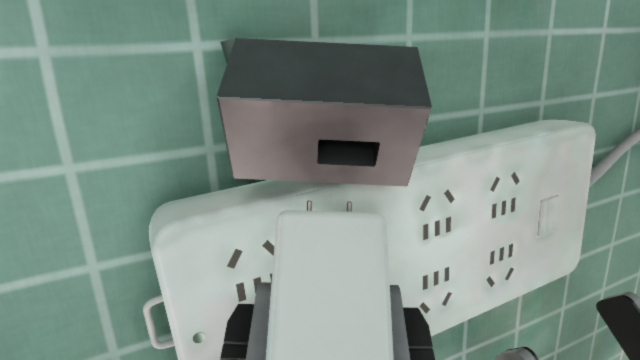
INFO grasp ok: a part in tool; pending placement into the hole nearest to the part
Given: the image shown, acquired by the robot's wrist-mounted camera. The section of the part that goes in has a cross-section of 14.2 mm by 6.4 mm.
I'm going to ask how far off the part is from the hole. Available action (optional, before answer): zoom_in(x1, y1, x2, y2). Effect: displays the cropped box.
zoom_in(200, 10, 550, 360)
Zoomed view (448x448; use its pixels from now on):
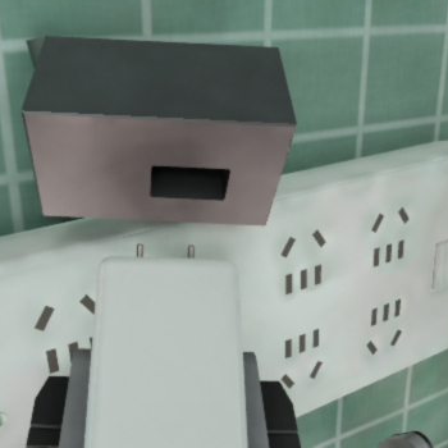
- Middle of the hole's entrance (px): (189, 183)
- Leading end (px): (165, 248)
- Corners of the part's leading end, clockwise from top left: (136, 243), (194, 244), (192, 254), (137, 252)
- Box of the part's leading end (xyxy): [136, 243, 194, 254]
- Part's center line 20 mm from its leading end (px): (164, 327)
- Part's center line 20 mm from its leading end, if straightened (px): (163, 318)
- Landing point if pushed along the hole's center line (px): (165, 226)
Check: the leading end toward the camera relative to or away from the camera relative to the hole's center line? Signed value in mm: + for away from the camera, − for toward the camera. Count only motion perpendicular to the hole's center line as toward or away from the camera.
15.7
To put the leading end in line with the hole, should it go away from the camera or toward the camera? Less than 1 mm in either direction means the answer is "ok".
Toward
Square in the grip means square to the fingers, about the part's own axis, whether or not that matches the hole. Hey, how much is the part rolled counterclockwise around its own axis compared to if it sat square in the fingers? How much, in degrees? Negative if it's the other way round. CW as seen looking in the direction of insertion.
0
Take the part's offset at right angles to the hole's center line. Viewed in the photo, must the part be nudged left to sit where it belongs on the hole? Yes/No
No
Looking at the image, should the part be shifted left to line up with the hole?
No
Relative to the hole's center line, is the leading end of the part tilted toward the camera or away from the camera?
Toward
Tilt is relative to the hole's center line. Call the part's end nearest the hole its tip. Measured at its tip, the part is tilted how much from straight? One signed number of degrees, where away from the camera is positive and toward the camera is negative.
-15°
